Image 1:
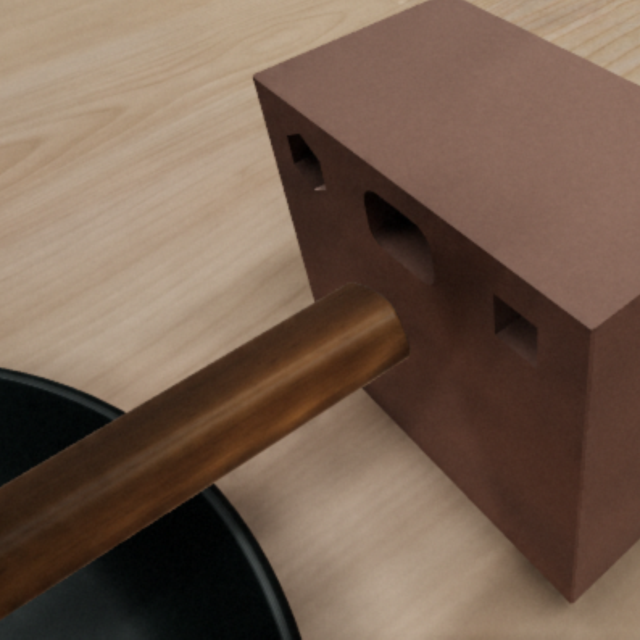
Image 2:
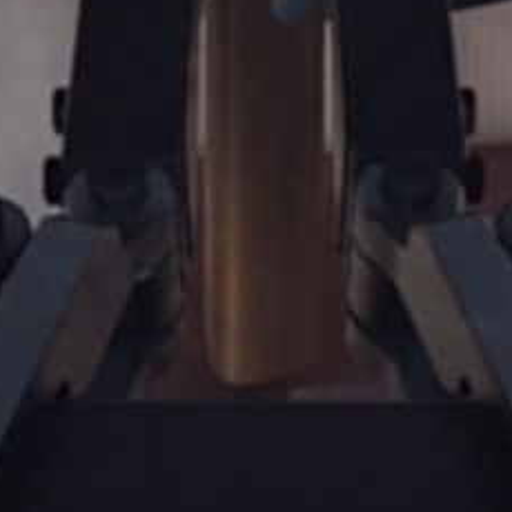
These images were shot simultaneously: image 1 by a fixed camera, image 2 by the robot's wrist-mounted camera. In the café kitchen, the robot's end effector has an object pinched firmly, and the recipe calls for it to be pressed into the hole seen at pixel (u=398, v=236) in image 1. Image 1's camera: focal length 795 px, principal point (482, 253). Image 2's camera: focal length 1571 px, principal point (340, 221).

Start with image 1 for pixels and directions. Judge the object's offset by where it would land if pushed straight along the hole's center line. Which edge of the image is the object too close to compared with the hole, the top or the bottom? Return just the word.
bottom

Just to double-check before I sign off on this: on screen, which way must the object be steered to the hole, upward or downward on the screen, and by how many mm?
Upward, 9.9 mm

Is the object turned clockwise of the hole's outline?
No.

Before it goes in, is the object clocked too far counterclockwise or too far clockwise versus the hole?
counterclockwise

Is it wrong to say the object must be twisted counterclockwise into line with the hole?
Yes

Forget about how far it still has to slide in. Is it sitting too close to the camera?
Yes
